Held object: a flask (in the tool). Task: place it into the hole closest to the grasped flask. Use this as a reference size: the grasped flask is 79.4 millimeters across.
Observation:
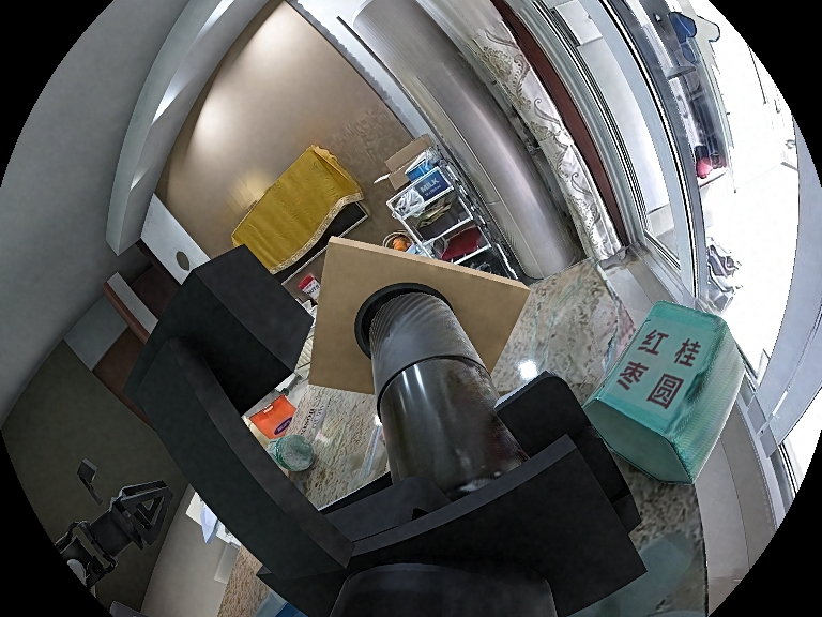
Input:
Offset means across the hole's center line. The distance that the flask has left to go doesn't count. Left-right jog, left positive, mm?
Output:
6.5 mm
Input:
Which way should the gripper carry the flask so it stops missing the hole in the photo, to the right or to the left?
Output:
It should carry it to the left.
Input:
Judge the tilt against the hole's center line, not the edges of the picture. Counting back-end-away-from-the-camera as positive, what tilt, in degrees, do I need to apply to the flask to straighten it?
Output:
2 degrees
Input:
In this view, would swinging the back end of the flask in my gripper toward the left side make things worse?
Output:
No
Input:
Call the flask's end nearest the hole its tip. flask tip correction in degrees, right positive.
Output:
3
